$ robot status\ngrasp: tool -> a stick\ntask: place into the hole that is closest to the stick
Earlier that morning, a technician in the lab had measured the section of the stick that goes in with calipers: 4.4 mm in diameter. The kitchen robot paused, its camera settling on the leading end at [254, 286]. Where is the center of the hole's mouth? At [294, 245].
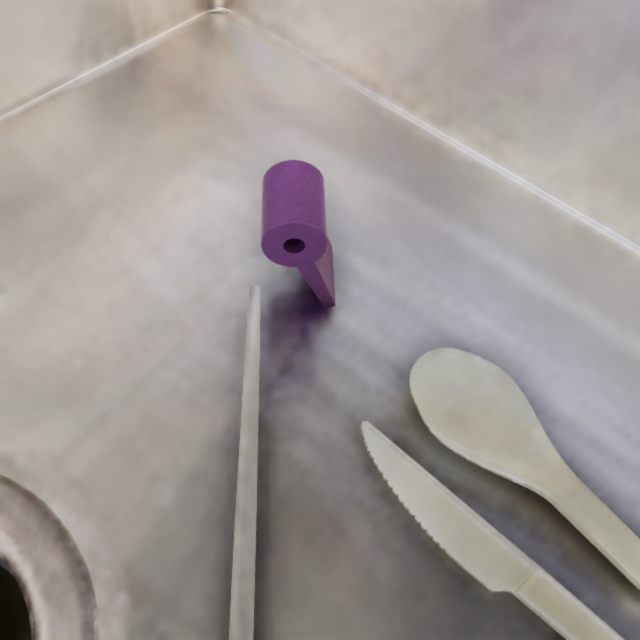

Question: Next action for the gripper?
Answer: Tilt the stick's tail end 5 degrees toward the camera, pivoting on its leading end. Shift the stick 12.4 mm right and 5.6 mm toward the camera. Then slide it straight in.

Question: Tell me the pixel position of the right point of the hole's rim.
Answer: [305, 246]

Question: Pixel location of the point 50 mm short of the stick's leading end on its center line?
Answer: [249, 435]

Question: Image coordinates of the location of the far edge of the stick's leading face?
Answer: [255, 289]

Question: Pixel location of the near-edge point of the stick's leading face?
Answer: [254, 283]

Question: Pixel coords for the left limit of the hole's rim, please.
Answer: [283, 245]

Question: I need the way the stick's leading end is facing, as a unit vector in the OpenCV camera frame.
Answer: [-0.02, -0.86, 0.51]

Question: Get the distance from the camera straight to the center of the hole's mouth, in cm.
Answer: 22.8 cm

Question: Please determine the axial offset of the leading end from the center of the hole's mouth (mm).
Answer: 12.5 mm

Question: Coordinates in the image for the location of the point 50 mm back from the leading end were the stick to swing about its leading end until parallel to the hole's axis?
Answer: [250, 429]

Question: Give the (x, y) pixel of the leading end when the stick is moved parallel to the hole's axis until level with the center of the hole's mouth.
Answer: [255, 256]
